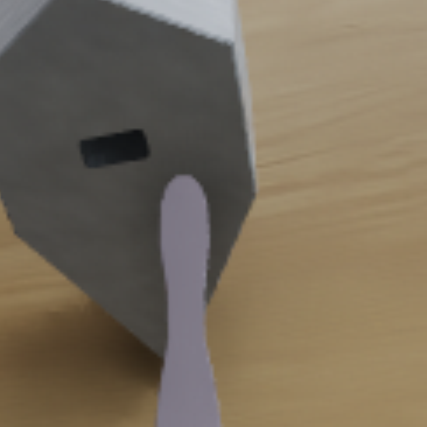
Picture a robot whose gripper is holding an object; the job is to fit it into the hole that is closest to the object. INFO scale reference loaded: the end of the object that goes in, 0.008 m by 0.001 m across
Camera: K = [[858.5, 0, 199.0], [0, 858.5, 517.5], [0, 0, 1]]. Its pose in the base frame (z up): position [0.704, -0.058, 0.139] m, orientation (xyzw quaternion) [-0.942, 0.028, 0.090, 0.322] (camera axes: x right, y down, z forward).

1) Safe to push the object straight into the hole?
Not yet. Tilt the object's back end 3 degrees left and 11 degrees toward the camera, pivoting on its leading end. Twist it 9 degrees counterclockwise, as seen from its back end. Shift the object 12.6 mm left and 7.3 mm away from the camera. Then guide it straight in.
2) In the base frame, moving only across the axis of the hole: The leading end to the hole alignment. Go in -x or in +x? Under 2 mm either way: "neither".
-x
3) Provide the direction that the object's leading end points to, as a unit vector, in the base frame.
[0.01, 0.98, 0.20]
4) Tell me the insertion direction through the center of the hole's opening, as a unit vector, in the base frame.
[0.00, 1.00, 0.00]
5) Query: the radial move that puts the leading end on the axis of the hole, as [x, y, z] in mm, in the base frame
[-14.2, 0.0, -3.1]
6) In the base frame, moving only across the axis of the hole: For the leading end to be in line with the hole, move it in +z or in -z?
-z
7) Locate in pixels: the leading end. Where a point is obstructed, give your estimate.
(183, 176)
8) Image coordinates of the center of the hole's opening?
(114, 149)
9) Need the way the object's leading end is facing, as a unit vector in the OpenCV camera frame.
[-0.02, -0.90, 0.44]
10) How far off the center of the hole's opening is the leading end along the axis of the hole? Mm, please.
18.9 mm
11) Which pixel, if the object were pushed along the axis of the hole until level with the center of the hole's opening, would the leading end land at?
(184, 119)
